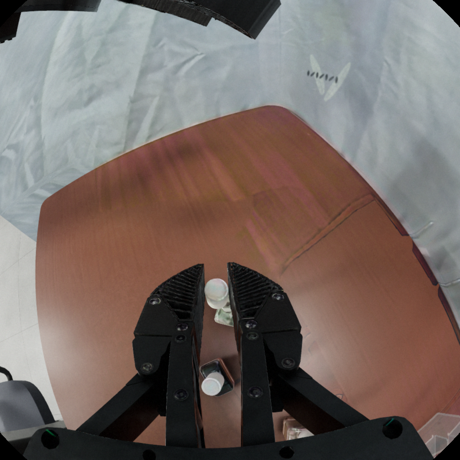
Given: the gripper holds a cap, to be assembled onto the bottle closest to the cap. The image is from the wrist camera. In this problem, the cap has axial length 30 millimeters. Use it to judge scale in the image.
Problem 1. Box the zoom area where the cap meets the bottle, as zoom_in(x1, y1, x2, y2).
zoom_in(170, 250, 270, 350)
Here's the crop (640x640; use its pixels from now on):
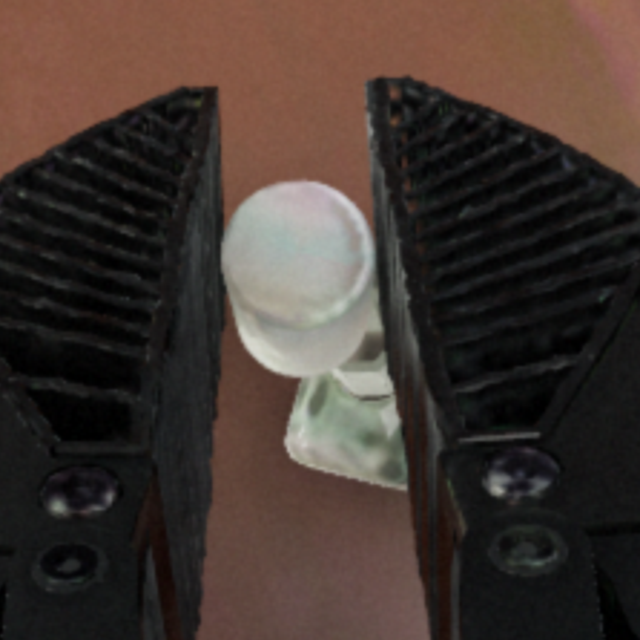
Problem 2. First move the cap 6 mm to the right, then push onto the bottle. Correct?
No. Tilt the cap's upper end 6° to the left, pivoting on its bottom. Then make that move, and guide it straight on.
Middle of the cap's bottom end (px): (302, 312)
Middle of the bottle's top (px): (359, 330)
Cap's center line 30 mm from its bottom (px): (297, 251)
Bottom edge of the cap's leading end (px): (301, 377)
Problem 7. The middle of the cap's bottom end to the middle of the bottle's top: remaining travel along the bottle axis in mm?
Hard to tell from nearly end-on: probably 7 to 26 mm. A side view would help.
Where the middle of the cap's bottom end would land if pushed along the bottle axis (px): (313, 331)
